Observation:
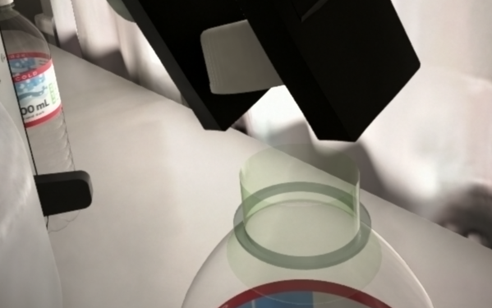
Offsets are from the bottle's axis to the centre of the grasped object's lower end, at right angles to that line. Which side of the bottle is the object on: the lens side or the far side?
the lens side

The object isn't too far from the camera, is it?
No, it isn't.

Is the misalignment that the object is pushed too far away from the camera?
No

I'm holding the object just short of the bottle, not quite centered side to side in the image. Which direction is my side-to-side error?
Leftward.

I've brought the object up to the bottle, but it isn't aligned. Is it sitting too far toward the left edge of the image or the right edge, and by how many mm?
The left edge, 2 mm

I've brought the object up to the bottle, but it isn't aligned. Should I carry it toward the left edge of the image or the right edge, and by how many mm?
The right edge, 2 mm

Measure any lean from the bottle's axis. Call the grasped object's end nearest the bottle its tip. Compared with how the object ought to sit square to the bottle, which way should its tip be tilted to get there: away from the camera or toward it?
Away from the camera

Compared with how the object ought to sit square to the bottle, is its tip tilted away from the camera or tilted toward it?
Toward it

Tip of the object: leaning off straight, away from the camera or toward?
Toward

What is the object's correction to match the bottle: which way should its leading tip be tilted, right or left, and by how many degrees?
Left, 9 degrees
